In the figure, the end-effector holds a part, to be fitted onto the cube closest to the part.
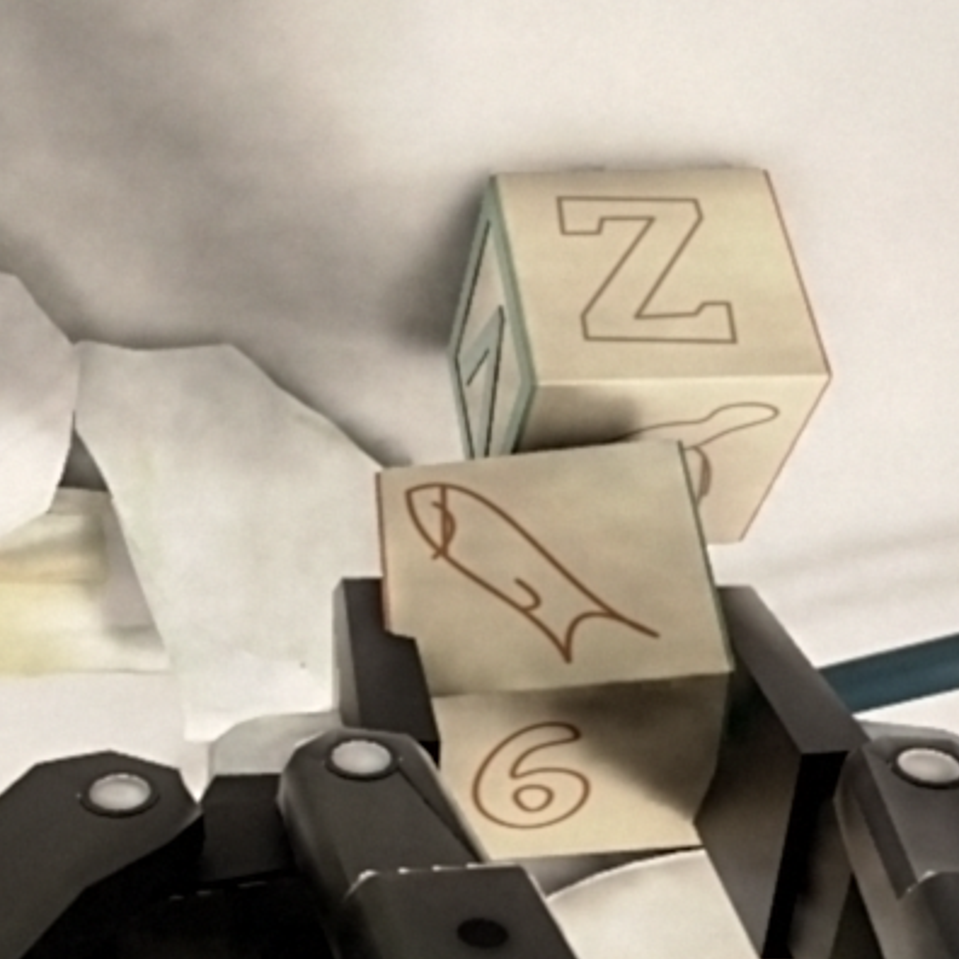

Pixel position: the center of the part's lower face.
x=527, y=549

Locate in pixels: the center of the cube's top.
x=645, y=471

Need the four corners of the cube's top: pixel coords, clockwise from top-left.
x=531, y=384, x=837, y=376, x=741, y=546, x=478, y=554

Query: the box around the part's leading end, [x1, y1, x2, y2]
[373, 434, 681, 647]

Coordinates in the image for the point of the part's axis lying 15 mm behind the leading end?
x=542, y=659

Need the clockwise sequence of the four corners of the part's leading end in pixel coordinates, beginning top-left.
x=373, y=468, x=681, y=434, x=664, y=622, x=395, y=647

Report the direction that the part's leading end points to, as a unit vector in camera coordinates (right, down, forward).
[0.02, -0.80, 0.61]

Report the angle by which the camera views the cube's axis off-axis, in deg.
56

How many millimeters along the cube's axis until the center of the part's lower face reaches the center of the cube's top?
5.9 mm

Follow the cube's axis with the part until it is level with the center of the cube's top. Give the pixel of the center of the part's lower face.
x=518, y=504

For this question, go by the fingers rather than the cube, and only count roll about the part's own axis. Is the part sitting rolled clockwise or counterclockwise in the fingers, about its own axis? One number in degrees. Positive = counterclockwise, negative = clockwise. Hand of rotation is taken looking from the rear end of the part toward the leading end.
10

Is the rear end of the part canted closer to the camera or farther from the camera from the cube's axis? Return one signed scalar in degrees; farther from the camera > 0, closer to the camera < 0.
-9

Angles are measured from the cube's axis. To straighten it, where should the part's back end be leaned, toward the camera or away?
It should be leaned away from the camera.

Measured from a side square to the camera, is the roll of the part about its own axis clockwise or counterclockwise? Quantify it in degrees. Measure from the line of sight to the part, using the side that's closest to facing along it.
5° clockwise

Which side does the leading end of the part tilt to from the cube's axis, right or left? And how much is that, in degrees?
1° right

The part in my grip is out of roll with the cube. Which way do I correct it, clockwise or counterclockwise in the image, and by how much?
Clockwise, by 11°.

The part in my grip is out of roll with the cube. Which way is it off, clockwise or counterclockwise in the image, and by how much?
Counterclockwise, by 11°.

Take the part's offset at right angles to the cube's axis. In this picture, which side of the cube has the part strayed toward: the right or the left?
It has strayed toward the left.
